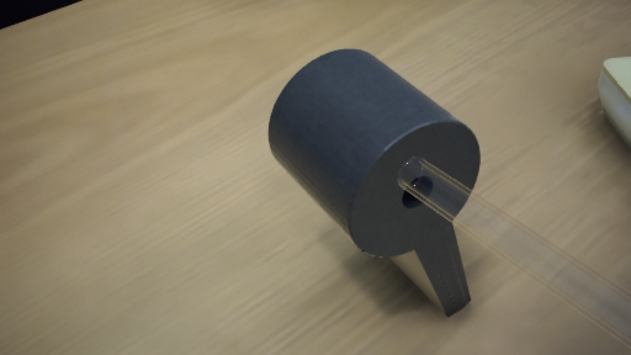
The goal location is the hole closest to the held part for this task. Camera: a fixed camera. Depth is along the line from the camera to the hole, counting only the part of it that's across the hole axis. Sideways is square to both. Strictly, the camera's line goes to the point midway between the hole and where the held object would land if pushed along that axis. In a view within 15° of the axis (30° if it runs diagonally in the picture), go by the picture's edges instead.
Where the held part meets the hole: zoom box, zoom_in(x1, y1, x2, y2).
zoom_in(340, 90, 500, 250)
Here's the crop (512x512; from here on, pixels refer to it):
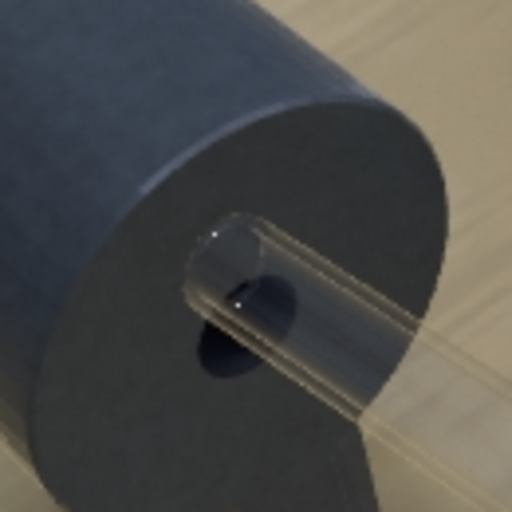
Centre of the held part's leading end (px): (226, 262)
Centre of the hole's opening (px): (248, 326)
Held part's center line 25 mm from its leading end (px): (429, 399)
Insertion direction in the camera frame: [-0.52, -0.53, 0.68]
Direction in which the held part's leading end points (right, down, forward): [-0.55, -0.43, 0.72]
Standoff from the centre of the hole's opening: 0.2 cm
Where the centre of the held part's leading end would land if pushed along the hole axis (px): (209, 248)
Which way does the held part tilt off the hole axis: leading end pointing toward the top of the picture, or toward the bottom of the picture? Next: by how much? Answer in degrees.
Down, 5.5°
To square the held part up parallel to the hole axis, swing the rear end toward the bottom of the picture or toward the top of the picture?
Down
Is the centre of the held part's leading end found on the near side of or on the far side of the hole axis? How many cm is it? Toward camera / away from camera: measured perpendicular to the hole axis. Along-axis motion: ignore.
Near side, 1.1 cm
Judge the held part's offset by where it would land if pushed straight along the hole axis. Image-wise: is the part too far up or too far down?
Too far up
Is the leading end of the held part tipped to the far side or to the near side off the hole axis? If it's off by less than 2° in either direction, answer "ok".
Far side
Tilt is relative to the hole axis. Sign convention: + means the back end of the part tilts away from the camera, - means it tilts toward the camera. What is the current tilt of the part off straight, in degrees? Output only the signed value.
-3.2
